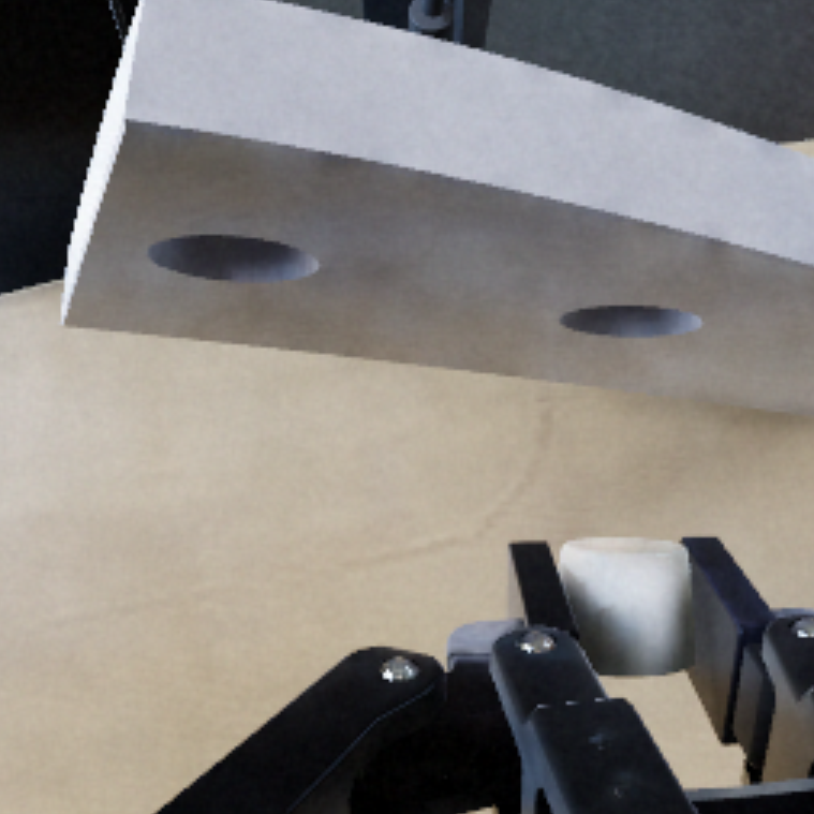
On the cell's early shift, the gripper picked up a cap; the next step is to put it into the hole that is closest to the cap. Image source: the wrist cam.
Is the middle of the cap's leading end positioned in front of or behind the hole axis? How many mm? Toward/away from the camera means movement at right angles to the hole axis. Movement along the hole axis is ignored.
Can't tell exactly from this view: probably between 7.0 mm in front and 5.0 mm behind. I'd look again from closer, or from another side.
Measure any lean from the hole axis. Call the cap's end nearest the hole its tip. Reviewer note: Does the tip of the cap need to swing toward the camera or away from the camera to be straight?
The tip needs to swing 6.1° away from the camera.
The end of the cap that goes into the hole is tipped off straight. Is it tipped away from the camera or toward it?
toward
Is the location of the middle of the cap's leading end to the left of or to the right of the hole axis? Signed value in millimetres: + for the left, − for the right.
0.1
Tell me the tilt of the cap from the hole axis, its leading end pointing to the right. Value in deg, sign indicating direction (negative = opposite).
-0.7
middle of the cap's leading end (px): [624, 543]
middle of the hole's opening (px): [630, 322]
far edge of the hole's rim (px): [630, 337]
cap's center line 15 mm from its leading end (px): [622, 629]
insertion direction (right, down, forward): [0.04, -1.00, 0.09]
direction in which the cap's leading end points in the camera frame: [0.01, -1.00, -0.01]
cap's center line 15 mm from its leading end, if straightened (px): [620, 630]
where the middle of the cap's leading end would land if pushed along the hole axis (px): [630, 322]
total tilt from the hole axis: 6.2°
